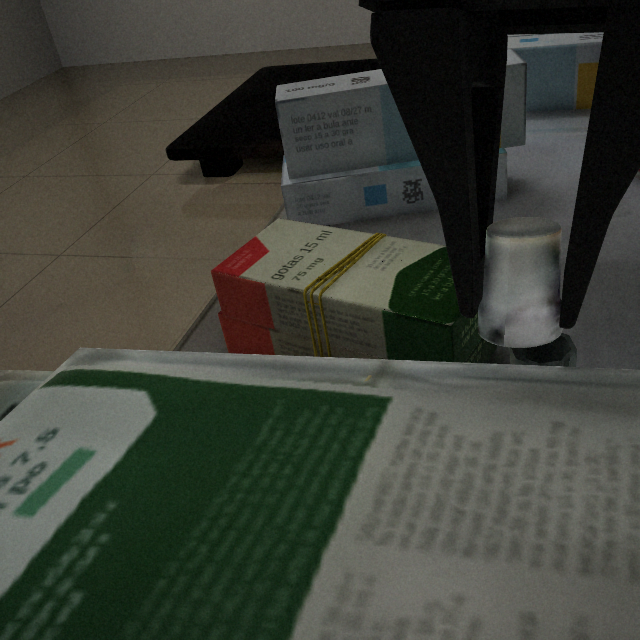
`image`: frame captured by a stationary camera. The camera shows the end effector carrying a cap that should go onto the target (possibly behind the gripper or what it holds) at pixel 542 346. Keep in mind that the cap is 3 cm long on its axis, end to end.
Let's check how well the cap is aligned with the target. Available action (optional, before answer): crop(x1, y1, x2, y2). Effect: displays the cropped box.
crop(410, 210, 640, 440)
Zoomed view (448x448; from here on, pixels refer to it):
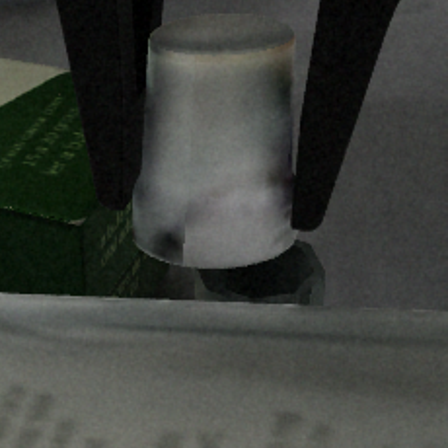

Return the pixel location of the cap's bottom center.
(213, 236)

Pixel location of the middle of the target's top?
(258, 265)

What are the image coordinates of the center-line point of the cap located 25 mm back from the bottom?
(220, 65)

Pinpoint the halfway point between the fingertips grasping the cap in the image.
(211, 210)

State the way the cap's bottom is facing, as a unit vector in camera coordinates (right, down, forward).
[0.08, 0.90, 0.42]

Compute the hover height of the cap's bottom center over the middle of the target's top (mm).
4.8 mm

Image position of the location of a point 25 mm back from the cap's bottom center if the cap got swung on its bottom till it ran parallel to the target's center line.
(215, 80)

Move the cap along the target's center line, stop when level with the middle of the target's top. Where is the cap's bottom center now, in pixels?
(213, 264)

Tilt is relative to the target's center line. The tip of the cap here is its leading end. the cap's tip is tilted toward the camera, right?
yes

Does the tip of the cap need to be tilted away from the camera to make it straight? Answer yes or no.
yes

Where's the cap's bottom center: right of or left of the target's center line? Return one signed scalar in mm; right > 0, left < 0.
-6.1

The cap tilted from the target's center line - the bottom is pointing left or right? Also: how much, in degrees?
Left, 1°
